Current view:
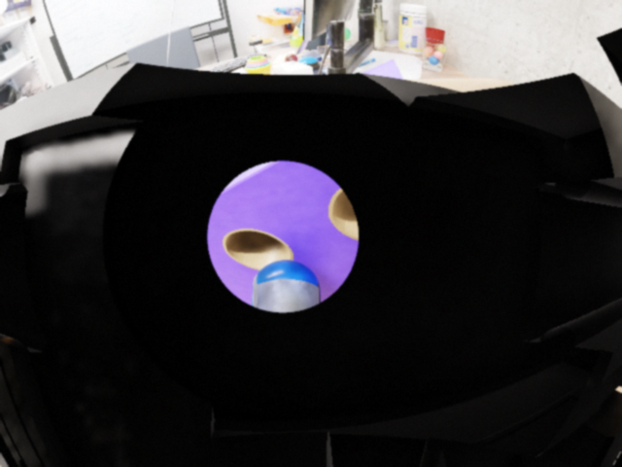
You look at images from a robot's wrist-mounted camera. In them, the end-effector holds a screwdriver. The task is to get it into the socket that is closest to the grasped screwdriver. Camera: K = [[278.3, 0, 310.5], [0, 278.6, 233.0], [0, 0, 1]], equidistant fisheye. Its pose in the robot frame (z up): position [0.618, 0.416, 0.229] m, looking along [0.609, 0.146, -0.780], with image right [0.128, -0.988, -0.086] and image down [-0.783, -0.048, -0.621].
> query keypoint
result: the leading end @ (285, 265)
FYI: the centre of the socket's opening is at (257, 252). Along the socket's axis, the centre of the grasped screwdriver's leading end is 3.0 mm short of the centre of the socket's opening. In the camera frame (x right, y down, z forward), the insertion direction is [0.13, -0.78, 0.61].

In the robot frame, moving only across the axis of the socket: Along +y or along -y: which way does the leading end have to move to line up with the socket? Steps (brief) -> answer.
Move right ≈ -15.8 mm, along [0.00, -0.95, -0.33]
Move farther from the camera ≈ -1.0 mm, along [0.00, 0.33, -0.95]
y: -15.8 × -0.95 + -1.0 × 0.33 = 14.7 mm
Answer: +y
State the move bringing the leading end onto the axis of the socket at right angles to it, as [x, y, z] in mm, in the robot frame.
[0.0, 14.6, 6.1]
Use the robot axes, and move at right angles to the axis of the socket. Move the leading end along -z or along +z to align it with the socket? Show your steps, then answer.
Move right ≈ -15.8 mm, along [0.00, -0.95, -0.33]
Move farther from the camera ≈ -1.0 mm, along [0.00, 0.33, -0.95]
z: -15.8 × -0.33 + -1.0 × -0.95 = 6.2 mm
Answer: +z
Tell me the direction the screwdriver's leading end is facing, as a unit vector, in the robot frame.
[0.98, 0.18, 0.06]
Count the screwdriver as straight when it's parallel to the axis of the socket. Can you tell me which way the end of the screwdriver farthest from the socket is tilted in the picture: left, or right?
Right
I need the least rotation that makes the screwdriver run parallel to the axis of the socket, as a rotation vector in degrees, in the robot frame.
[0, 4, -10]
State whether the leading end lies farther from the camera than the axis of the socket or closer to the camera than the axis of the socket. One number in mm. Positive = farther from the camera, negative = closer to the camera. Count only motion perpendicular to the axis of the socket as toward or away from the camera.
1.0
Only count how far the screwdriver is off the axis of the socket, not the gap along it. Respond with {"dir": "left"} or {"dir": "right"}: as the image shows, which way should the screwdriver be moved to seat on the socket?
{"dir": "left"}
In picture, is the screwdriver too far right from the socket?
Yes
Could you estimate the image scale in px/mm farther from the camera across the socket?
1.0
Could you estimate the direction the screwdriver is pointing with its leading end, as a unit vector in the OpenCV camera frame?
[-0.05, -0.82, 0.57]
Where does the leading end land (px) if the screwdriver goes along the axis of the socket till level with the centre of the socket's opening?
(286, 260)
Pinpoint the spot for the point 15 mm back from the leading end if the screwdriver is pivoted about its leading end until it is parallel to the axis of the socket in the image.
(280, 291)
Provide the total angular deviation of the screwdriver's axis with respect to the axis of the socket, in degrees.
11 degrees
